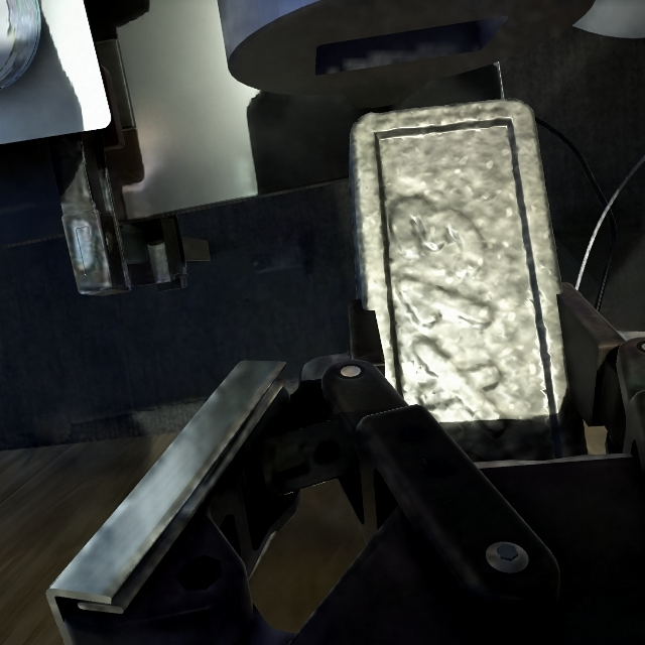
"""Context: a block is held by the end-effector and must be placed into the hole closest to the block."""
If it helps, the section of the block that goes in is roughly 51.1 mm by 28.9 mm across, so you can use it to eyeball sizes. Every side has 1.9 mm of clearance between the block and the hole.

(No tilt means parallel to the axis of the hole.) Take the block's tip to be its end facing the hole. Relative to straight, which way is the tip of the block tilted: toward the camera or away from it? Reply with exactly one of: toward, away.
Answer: away
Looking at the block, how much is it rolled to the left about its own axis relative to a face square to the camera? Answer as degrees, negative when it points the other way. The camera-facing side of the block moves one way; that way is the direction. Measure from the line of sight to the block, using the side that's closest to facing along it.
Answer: -10.2
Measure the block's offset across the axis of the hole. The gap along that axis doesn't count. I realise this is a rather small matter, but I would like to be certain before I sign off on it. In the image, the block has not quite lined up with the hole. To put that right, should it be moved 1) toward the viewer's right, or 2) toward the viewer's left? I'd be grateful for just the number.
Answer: 2
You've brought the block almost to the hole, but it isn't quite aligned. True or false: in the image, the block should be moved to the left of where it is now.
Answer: True
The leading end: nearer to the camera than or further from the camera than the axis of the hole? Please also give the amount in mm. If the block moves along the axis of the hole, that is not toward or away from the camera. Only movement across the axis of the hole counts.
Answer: 8.3 mm nearer
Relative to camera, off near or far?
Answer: Near
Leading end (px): (433, 127)
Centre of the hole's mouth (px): (404, 48)
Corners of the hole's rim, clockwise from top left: (314, 45), (510, 15), (480, 50), (315, 75)
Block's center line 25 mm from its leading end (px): (442, 207)
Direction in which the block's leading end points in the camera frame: [-0.07, -0.98, 0.20]
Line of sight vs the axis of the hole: 75.3 degrees
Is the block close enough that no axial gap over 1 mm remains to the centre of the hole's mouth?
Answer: No
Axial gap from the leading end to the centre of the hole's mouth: 25.6 mm
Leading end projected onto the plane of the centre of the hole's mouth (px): (422, 36)
